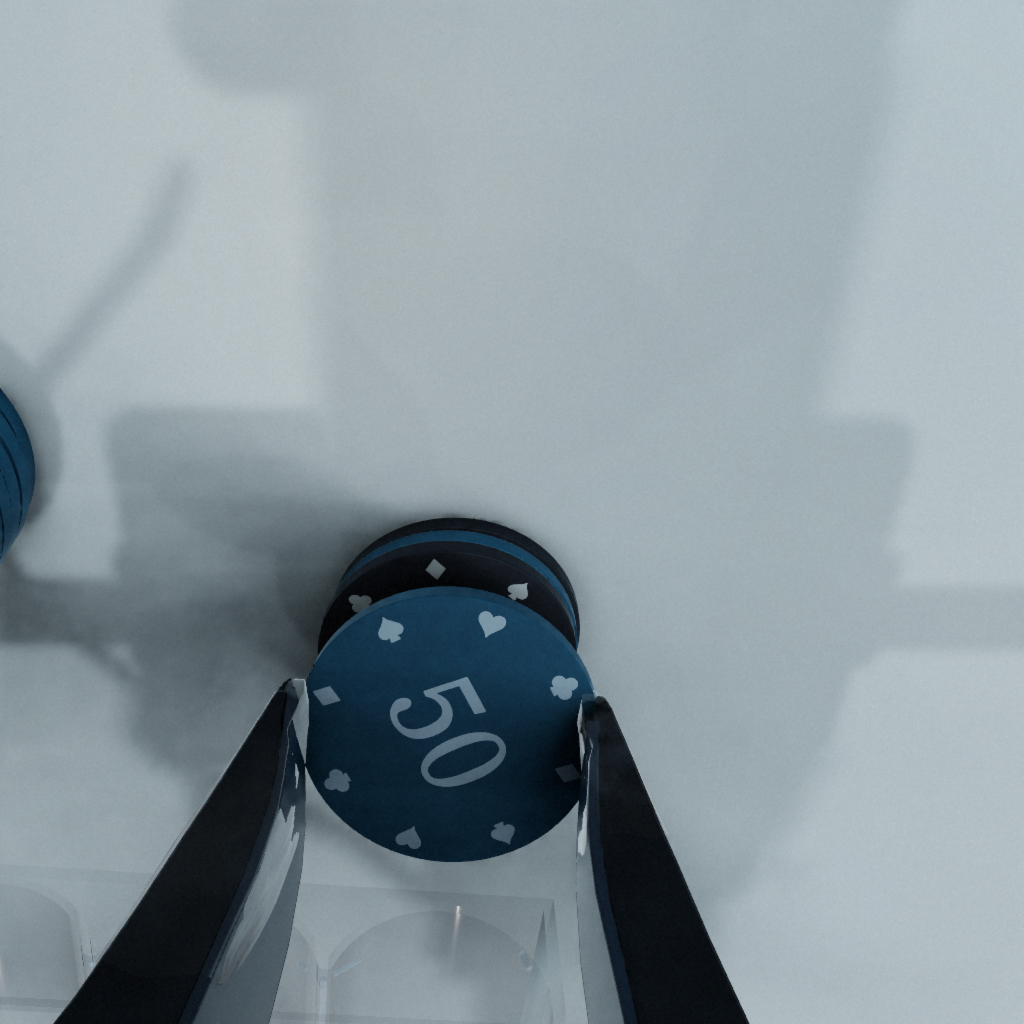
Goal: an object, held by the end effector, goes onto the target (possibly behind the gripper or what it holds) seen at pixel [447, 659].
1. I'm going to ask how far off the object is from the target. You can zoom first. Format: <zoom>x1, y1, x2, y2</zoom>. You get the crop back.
<zoom>270, 380, 840, 950</zoom>
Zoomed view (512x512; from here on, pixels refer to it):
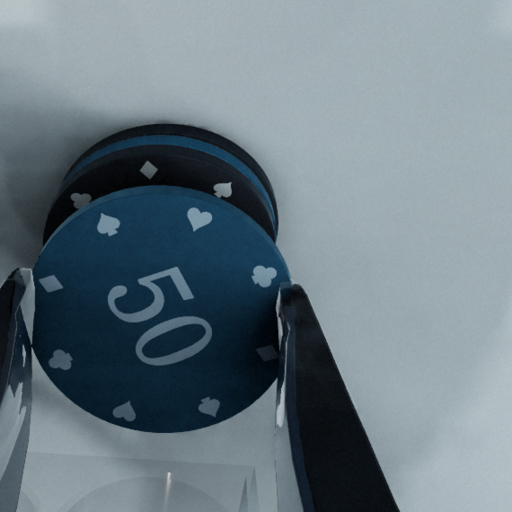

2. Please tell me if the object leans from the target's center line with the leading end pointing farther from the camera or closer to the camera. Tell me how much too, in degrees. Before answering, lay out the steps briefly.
Leading end at [162, 308]
10 mm back along its center line: [156, 345]
If it were straight, that would be at [160, 358]
The difference has a component of 11.5 px closer to the camera
At about 5.44 px/mm, that's 11.5 / 5.44 = 2.1 mm
Its tail end leans asin(2.1 / 10) = 12° that way, so its leading end points farther from the camera
=> Farther, 12°

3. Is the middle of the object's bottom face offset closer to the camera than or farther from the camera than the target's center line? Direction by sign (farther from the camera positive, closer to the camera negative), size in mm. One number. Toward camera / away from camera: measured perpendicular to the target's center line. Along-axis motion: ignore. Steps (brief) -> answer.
Leading end at [162, 308], target at [159, 251]
Gap along the axis ≈ 19.6 mm
Pushed straight on, it lands at [165, 225]
Its miss has a component of 25.9 px closer to the camera
Scale that way ≈ 4.84 px/mm
Offset = 25.9 / 4.84 = 5.4 mm
=> -5.4

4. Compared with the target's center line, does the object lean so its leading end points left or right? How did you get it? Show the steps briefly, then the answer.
Leading end at [162, 308]
10 mm back along its center line: [156, 345]
If it were straight, that would be at [160, 358]
The difference has a component of 4.1 px left
At about 7.42 px/mm, that's 4.1 / 7.42 = 0.6 mm
Its tail end leans asin(0.6 / 10) = 3° that way, so its leading end points right
=> Right
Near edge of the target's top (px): [163, 152]
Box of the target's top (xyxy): [42, 154, 276, 336]
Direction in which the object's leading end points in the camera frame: [0.02, -0.31, 0.95]
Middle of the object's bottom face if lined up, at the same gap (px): [155, 335]
